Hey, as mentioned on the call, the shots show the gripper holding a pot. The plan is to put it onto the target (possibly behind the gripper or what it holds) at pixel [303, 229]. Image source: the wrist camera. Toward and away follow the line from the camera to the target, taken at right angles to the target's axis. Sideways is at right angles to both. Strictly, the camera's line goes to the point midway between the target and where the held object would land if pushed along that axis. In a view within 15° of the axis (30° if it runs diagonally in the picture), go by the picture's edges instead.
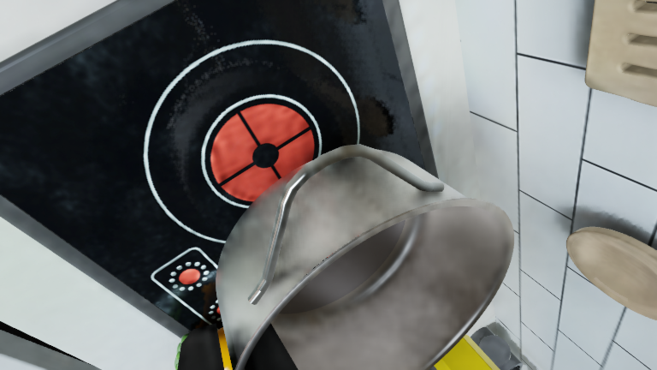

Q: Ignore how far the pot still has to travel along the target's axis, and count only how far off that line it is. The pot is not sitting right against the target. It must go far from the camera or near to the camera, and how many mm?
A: Far from the camera, by 19.9 mm.
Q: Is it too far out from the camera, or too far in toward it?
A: Too far in toward the camera, 19.9 mm.
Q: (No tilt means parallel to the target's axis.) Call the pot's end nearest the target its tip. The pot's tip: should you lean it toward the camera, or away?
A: away
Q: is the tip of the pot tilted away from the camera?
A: no
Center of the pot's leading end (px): (328, 244)
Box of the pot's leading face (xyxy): [221, 151, 413, 319]
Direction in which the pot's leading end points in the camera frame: [-0.46, -0.52, 0.72]
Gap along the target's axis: 40.2 mm
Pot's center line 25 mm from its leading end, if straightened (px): (354, 280)
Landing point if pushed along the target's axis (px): (297, 201)
